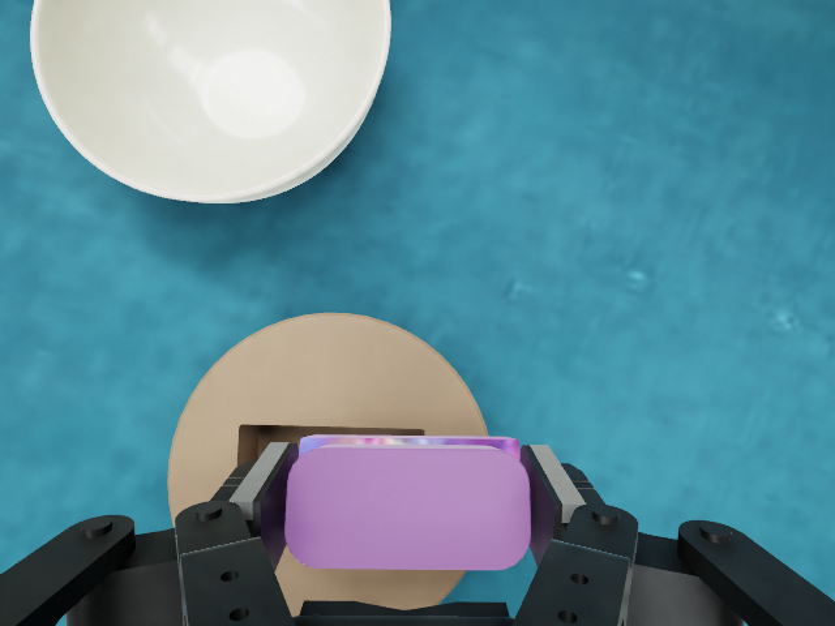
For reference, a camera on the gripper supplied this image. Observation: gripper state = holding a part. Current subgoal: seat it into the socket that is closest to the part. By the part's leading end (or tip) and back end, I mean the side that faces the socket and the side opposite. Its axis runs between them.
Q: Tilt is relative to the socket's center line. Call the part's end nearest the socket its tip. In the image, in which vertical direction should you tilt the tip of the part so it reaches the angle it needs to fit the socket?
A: Up

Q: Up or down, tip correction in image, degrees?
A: Up 5.5°

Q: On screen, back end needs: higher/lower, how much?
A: Lower, 5.5°

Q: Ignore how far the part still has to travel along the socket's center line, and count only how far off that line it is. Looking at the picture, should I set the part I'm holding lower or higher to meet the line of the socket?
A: higher

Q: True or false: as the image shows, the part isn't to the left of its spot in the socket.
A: True

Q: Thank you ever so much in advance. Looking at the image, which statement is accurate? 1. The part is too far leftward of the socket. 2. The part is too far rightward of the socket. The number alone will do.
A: 2

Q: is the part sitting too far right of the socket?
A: yes
